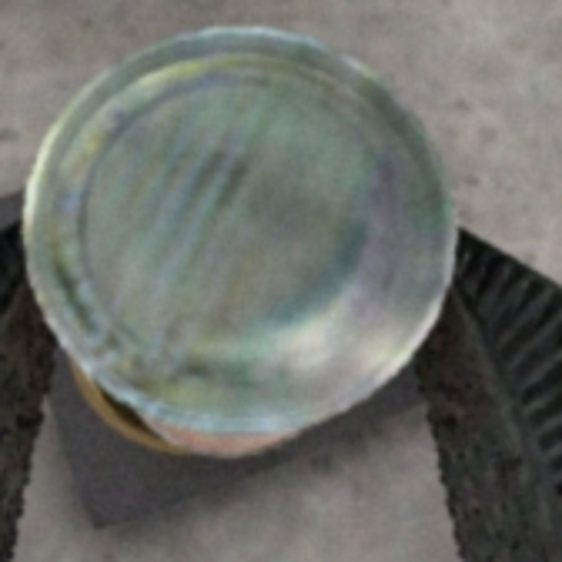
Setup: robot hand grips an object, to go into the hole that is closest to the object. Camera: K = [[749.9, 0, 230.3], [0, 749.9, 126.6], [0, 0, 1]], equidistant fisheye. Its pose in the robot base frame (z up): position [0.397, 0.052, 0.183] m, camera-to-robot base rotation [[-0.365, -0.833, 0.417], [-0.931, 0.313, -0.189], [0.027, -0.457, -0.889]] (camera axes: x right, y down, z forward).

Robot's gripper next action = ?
Shift the object 8.4 mm to the left and 3.7 mm toward the top of the picture. Then slide it straight in.
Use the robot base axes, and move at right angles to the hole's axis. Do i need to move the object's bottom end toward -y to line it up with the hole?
no
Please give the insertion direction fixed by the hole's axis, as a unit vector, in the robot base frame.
[0.00, 0.00, -1.00]
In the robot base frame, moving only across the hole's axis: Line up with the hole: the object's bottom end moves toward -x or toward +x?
+x
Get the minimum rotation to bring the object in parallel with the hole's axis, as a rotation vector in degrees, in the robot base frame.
[0, 0, 0]
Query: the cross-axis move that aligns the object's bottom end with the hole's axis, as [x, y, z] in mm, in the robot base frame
[6.5, 6.5, 0.0]
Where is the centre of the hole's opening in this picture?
[190, 329]
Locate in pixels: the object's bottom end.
[228, 345]
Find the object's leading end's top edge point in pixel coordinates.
[228, 239]
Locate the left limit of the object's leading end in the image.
[115, 343]
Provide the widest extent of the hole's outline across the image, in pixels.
226
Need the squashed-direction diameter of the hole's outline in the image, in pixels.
217
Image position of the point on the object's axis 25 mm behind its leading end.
[230, 323]
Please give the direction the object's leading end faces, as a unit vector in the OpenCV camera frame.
[-0.02, 0.45, 0.89]
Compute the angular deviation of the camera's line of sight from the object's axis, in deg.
10
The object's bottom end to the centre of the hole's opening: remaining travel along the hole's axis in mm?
Hard to tell from nearly end-on: about 0 to 15 mm. A look from the side would settle it.
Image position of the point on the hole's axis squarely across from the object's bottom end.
[190, 329]
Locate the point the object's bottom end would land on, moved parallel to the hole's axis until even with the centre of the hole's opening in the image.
[228, 345]
